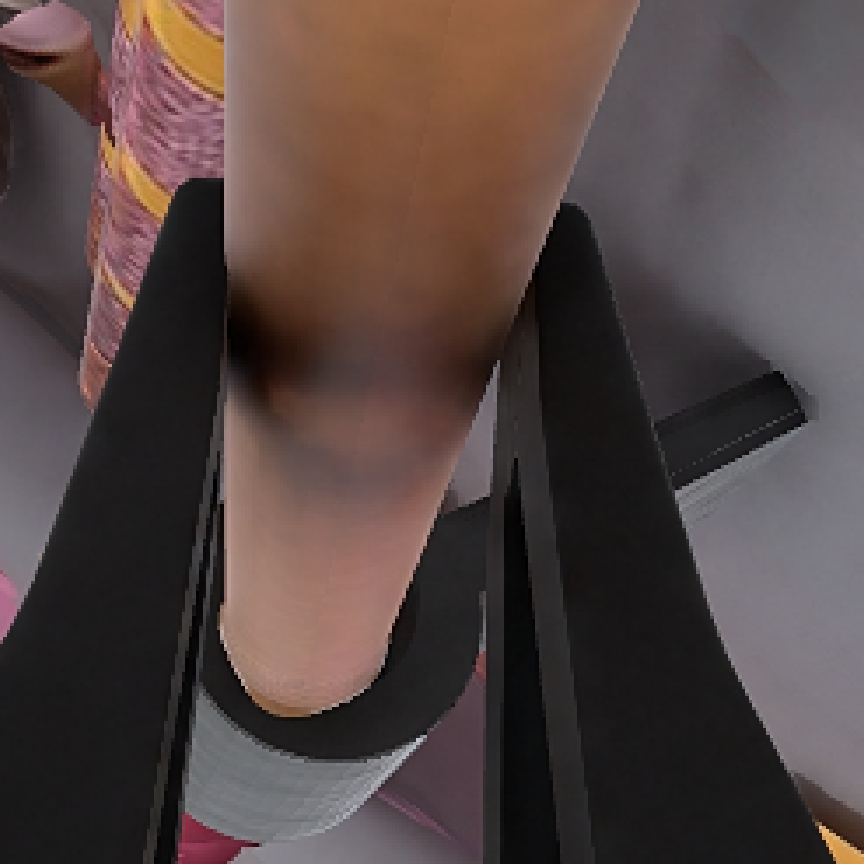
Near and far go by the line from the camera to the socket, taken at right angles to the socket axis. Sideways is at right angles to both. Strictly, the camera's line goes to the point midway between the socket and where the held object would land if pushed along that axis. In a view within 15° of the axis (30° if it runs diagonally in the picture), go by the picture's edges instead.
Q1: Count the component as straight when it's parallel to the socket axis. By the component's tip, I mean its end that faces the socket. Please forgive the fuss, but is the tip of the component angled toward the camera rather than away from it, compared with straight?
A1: No

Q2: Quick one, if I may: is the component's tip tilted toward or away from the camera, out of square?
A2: Away

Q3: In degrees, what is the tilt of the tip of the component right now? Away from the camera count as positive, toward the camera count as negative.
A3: +7°

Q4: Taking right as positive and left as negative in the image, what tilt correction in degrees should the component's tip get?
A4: -3°

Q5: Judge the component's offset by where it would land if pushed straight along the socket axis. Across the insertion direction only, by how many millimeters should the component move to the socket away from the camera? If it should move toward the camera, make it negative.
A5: +5.2 mm

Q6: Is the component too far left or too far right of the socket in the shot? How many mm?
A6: Left, 1.2 mm
